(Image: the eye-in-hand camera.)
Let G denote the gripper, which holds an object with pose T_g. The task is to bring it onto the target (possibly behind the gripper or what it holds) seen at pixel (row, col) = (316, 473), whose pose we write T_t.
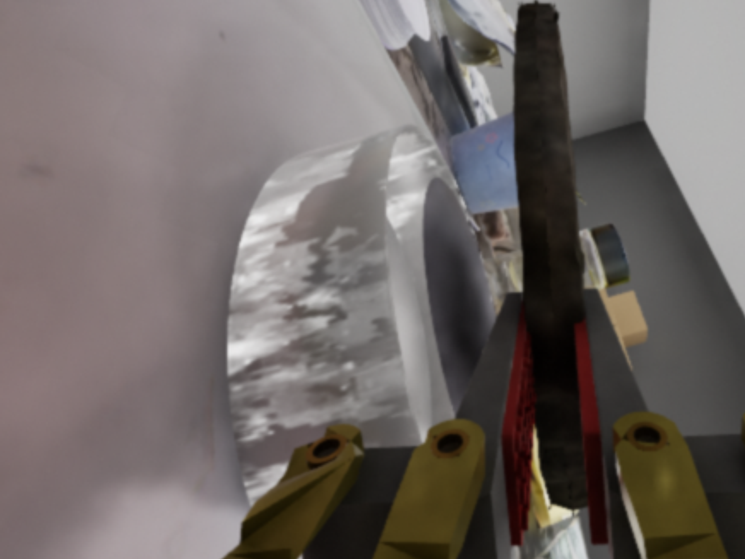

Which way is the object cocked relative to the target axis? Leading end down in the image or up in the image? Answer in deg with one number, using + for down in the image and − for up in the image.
-12

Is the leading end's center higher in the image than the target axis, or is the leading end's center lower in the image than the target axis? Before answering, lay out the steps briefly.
Leading end at [535, 240], target at [473, 316]
Gap along the axis ≈ 37.5 mm
Pushed straight on, it lands at [458, 262]
Its miss has a component of 56.5 px up in the image
Scale that way ≈ 2.21 px/mm
Offset = 56.5 / 2.21 = 25.6 mm
Answer: Higher

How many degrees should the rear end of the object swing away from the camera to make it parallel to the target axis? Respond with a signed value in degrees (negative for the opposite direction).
+1
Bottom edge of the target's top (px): [509, 477]
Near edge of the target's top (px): [436, 339]
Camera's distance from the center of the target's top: 23.5 cm
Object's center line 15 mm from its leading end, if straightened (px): [566, 231]
